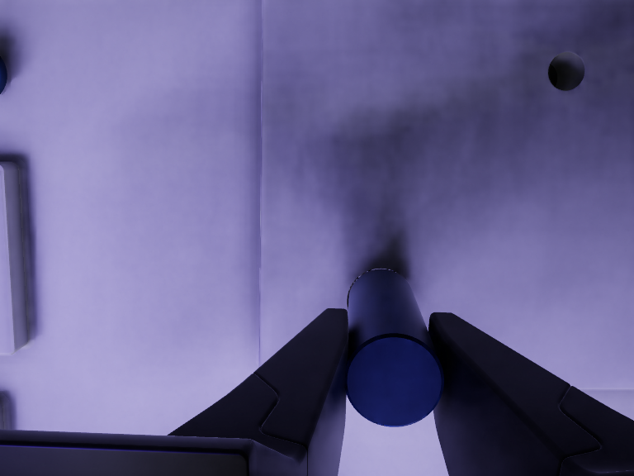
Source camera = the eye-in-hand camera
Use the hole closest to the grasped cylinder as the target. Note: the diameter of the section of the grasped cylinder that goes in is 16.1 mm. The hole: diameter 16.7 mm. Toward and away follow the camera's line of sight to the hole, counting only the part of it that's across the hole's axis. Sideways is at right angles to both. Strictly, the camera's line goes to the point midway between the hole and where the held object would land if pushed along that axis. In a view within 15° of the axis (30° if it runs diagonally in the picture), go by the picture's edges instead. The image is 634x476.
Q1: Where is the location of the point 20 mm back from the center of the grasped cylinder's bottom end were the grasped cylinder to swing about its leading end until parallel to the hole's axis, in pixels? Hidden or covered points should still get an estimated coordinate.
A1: x=396, y=324
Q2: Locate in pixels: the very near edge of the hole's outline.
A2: x=363, y=273
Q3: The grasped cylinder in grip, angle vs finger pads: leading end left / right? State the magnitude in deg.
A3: 1.7 degrees right
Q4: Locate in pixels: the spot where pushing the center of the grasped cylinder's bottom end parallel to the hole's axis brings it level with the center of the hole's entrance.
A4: x=377, y=295
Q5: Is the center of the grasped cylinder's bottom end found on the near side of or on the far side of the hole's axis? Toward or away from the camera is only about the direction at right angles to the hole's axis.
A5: near side
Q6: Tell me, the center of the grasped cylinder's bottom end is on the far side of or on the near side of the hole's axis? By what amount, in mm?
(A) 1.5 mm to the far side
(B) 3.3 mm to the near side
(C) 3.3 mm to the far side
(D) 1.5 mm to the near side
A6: D
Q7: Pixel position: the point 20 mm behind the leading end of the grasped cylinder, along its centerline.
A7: x=385, y=325
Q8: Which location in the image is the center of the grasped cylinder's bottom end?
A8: x=381, y=300
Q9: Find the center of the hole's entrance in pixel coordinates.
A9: x=379, y=300
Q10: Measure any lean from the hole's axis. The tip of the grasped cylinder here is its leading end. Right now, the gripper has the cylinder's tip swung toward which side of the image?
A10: Right
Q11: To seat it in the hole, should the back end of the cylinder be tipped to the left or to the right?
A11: right
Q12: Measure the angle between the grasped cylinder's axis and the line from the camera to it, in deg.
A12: 15.6
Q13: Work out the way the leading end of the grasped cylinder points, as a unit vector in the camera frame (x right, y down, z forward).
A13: [0.07, -0.16, 0.99]
